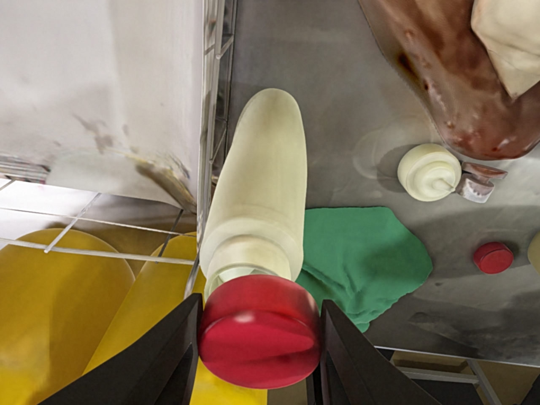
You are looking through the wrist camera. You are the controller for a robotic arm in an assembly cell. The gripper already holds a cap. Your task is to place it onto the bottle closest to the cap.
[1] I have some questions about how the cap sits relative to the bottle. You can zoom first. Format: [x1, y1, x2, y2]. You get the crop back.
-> [170, 195, 380, 405]
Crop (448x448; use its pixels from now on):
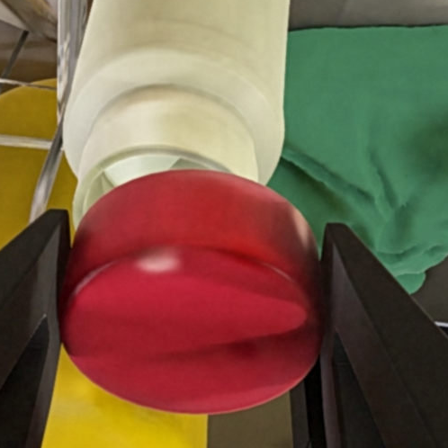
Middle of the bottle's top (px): [163, 219]
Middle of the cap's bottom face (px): [195, 261]
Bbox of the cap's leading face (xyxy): [72, 168, 318, 339]
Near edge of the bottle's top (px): [168, 146]
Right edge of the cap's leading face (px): [317, 271]
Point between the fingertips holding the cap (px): [195, 248]
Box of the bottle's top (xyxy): [70, 146, 255, 283]
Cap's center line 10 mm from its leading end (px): [191, 316]
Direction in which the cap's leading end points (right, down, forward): [0.03, -0.50, 0.87]
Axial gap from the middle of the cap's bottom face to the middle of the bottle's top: 14.7 mm
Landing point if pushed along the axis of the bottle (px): [199, 195]
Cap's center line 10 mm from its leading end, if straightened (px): [192, 315]

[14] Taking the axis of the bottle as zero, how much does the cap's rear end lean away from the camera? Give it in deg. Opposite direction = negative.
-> 1.0

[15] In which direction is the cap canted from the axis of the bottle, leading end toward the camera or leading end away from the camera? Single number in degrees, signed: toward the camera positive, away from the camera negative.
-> 1.0

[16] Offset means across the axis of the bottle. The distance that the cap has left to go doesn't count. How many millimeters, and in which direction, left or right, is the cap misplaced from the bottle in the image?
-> 6.0 mm, right

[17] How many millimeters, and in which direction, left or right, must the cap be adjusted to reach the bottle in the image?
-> 6.0 mm, left

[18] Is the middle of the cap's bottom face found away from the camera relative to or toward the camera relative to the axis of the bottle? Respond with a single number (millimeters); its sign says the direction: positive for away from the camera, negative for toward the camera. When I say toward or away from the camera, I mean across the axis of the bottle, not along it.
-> -6.4
